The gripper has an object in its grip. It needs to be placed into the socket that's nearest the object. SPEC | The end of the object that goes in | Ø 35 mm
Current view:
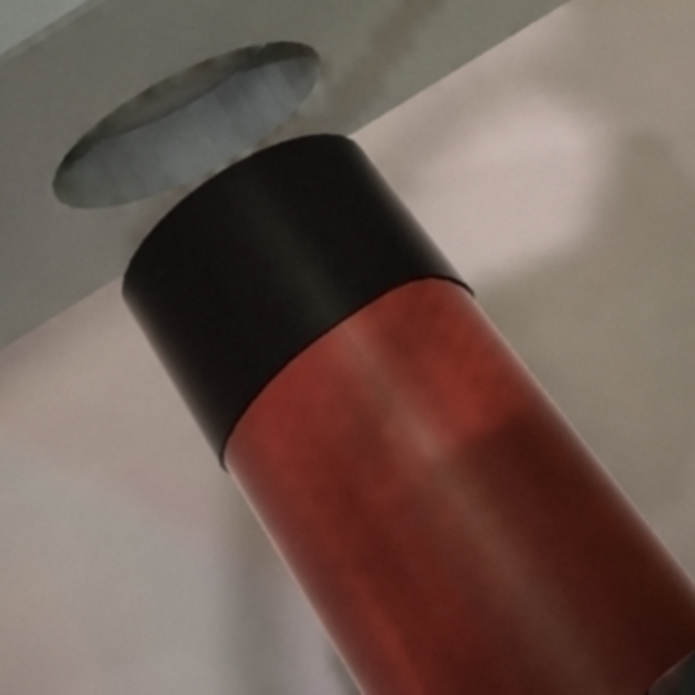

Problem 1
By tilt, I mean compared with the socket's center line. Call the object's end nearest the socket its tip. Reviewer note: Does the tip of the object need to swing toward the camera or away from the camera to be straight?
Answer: The tip needs to swing 9° toward the camera.
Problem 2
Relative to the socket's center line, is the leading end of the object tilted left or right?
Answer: Left
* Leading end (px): (246, 229)
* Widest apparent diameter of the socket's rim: 298 px
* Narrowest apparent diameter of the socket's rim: 103 px
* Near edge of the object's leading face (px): (213, 173)
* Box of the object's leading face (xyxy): [120, 132, 364, 320]
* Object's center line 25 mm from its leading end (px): (355, 388)
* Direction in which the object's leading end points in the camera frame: [-0.56, -0.72, 0.41]
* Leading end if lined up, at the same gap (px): (245, 228)
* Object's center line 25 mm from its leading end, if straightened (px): (343, 406)
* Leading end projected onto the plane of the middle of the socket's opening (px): (192, 128)
